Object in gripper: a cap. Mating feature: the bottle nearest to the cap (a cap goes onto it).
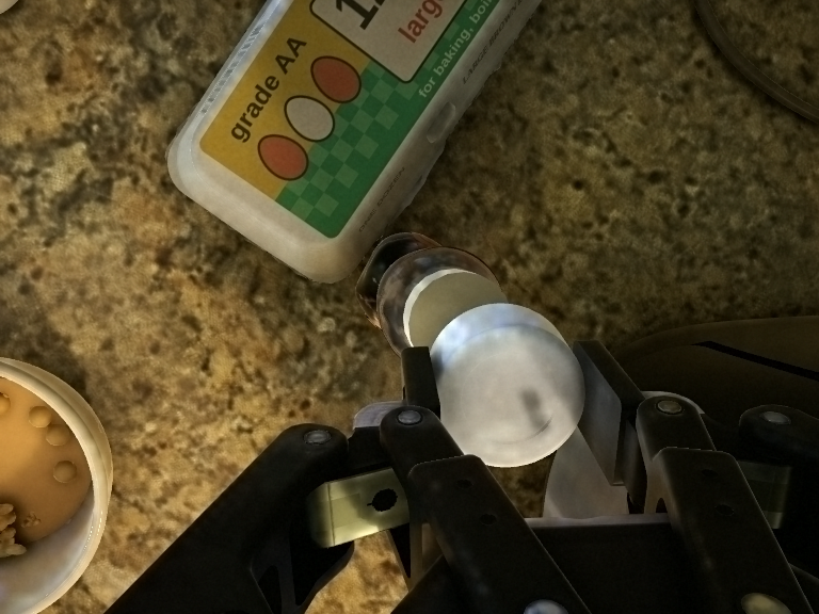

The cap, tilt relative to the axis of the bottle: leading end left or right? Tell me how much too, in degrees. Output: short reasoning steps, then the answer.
Leading end at [498, 373]
10 mm back along its center line: [503, 386]
If it were straight, that would be at [507, 381]
The difference has a component of 3.7 px left
At about 3.65 px/mm, that's 3.7 / 3.65 = 1.0 mm
Its tail end leans asin(1.0 / 10) = 6° that way, so its leading end points right
Answer: right, 6°
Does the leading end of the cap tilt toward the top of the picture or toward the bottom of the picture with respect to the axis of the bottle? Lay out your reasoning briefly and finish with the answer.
Leading end at [498, 373]
10 mm back along its center line: [503, 386]
If it were straight, that would be at [507, 381]
The difference has a component of 4.1 px toward the bottom of the picture
At about 3.66 px/mm, that's 4.1 / 3.66 = 1.1 mm
Its tail end leans asin(1.1 / 10) = 6° that way, so its leading end points toward the top of the picture
Answer: up
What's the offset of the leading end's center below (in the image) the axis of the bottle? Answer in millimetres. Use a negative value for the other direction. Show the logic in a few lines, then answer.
Leading end at [498, 373], bottle at [461, 325]
Gap along the axis ≈ 33.0 mm
Pushed straight on, it lands at [472, 350]
Its miss has a component of 25.6 px toward the bottom of the picture
Scale that way ≈ 2.95 px/mm
Offset = 25.6 / 2.95 = 8.7 mm
Answer: 8.7
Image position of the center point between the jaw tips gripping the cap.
[499, 373]
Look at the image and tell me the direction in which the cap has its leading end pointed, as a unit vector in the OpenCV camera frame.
[-0.02, -0.24, 0.97]
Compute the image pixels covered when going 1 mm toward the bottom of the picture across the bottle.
3.0
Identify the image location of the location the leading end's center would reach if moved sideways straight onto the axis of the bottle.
[484, 343]
